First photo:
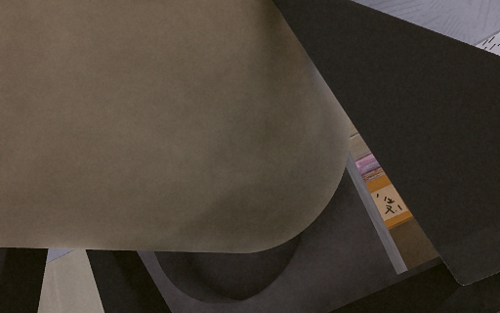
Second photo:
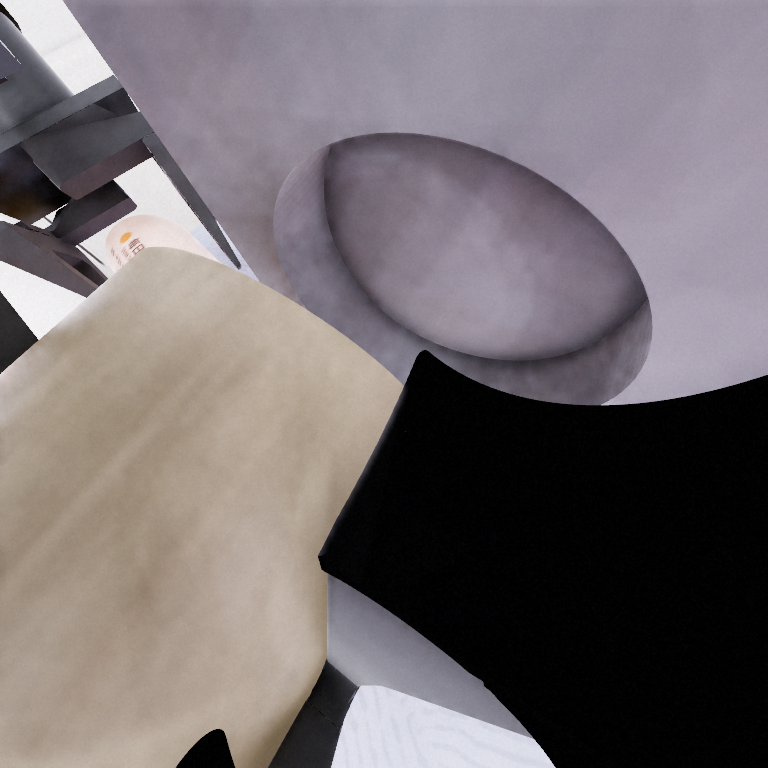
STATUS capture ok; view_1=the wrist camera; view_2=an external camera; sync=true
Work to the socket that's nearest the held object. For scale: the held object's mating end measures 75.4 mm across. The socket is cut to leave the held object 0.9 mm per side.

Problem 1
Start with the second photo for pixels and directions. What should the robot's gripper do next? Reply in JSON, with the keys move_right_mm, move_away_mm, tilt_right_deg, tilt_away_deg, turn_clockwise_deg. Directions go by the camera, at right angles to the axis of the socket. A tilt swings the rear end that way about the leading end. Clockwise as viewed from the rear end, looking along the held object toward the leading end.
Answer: {"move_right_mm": 21.8, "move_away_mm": -18.7, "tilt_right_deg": 0, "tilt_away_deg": 0, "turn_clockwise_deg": 0}

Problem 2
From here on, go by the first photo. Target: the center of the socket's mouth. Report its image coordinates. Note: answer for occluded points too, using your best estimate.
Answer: (219, 204)

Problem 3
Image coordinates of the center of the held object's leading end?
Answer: (247, 145)

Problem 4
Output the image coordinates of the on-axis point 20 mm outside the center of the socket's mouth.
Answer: (188, 196)

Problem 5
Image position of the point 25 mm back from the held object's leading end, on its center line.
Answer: (205, 123)

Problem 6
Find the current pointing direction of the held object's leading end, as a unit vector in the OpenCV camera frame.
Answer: [0.50, 0.24, 0.83]

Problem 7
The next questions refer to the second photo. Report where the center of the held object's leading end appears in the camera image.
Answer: (299, 367)

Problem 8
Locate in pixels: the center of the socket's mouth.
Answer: (425, 333)

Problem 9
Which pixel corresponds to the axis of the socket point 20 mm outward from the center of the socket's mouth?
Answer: (385, 408)

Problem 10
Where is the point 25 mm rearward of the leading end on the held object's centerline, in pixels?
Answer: (240, 454)

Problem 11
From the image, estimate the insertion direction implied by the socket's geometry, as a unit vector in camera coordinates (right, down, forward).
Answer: [0.45, -0.83, 0.32]

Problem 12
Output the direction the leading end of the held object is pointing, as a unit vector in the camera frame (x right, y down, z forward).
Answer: [0.46, -0.83, 0.32]

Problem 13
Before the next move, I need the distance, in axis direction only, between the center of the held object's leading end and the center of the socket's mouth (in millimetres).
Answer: 17.4 mm

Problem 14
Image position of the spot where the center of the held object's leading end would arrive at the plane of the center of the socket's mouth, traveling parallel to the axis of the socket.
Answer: (333, 316)

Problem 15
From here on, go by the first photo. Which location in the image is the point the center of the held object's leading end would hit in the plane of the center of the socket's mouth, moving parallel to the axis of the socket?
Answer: (269, 157)
